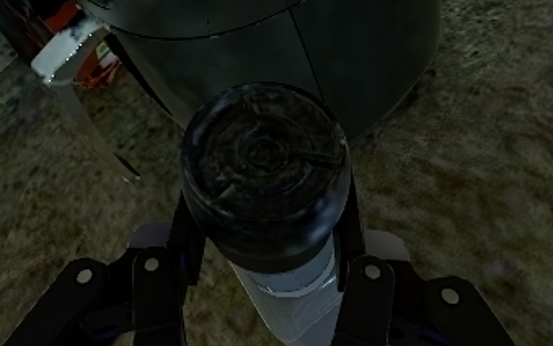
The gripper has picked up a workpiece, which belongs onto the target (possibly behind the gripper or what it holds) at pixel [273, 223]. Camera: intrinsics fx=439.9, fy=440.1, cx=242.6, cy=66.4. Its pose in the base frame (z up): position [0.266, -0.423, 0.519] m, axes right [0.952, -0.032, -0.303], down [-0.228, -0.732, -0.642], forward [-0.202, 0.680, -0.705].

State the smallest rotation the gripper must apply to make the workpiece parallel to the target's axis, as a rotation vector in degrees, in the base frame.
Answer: [1, -13, 0]

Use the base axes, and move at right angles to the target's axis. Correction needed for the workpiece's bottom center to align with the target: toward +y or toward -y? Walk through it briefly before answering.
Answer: Move to the right ≈ -3.6 mm, along [1.00, -0.03, 0.00]
Move toward the bottom of the picture ≈ -3.3 mm, along [-0.03, -1.00, 0.00]
y: -3.6 × -0.03 + -3.3 × -1.0 = 3.4 mm
=> +y

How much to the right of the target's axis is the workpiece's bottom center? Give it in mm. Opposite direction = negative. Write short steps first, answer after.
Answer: Bottom at x=269, y=208, target at x=273, y=223
Gap along the axis ≈ 21.2 mm
Pushed straight on, it lands at x=283, y=230
Its miss has a component of 8.8 px to the right
Scale that way ≈ 2.44 px/mm
Offset = 8.8 / 2.44 = 3.6 mm
=> 3.6

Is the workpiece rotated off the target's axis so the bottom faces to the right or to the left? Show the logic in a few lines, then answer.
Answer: Bottom at x=269, y=208
30 mm back along its center line: x=265, y=164
If it were straight, that would be at x=244, y=168
The difference has a component of 20.6 px to the right
At about 3.08 px/mm, that's 20.6 / 3.08 = 6.7 mm
Its rear end leans asin(6.7 / 30) = 13° that way, so its bottom points to the left
=> Left

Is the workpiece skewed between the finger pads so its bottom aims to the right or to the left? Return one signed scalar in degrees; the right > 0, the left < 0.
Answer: 0

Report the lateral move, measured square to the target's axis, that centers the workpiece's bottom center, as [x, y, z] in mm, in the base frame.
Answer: [-3.5, 3.4, 0.0]

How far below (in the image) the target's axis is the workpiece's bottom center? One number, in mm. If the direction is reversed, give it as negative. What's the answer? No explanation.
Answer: 3.3

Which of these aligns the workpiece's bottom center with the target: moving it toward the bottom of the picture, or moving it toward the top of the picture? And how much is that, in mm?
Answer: 3.3 mm up

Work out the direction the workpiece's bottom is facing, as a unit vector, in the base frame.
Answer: [-0.22, -0.02, -0.97]
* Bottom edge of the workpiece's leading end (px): x=271, y=275
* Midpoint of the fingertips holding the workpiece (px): x=269, y=173
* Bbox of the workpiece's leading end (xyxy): [205, 153, 334, 275]
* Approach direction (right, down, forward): [0.30, 0.64, 0.70]
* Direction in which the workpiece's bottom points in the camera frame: [0.08, 0.69, 0.72]
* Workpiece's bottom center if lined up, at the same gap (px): x=259, y=201
